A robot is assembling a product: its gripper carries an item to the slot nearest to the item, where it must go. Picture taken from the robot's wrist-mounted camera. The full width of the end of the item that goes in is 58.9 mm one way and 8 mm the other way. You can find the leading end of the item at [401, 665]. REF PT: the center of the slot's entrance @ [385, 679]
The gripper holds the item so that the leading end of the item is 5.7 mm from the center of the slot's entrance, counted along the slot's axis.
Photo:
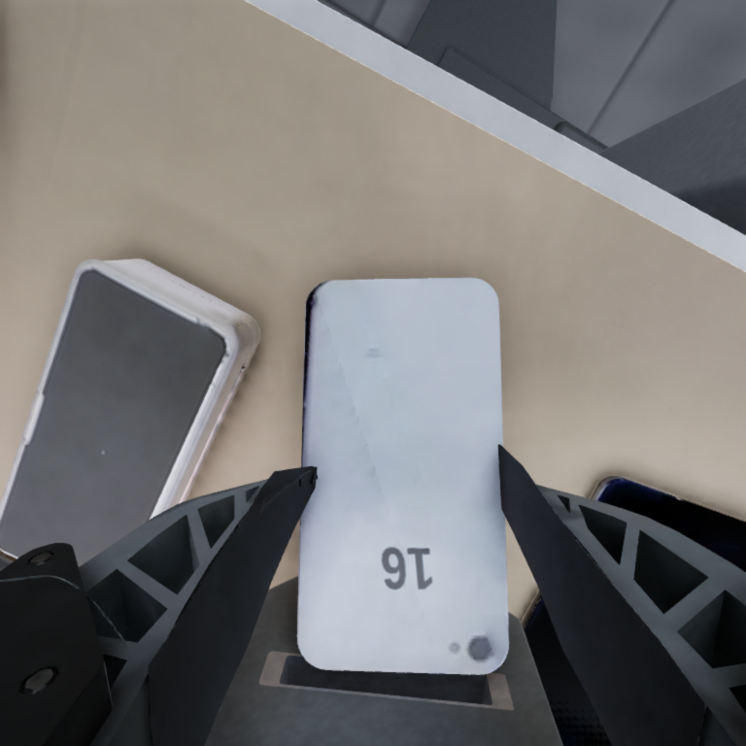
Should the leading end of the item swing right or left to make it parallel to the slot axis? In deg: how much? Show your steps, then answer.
Leading end at [401, 665]
50 mm back along its center line: [400, 485]
If it were straight, that would be at [416, 511]
The difference has a component of 19.0 px left
At about 3.66 px/mm, that's 19.0 / 3.66 = 5.2 mm
Its tail end leans asin(5.2 / 50) = 6° that way, so its leading end points right
So: 6 deg left
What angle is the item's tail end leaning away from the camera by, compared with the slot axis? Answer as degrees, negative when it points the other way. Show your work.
If it were straight, the item would be seen about 40° from end-on
It's seen about 62° from end-on
Its tail end leans 62 - 40 = 22° away from the camera, so its leading end points towards the camera
So: 22
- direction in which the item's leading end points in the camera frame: [0.00, 0.99, -0.11]
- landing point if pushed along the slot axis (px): [399, 680]
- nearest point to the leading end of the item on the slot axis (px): [386, 663]
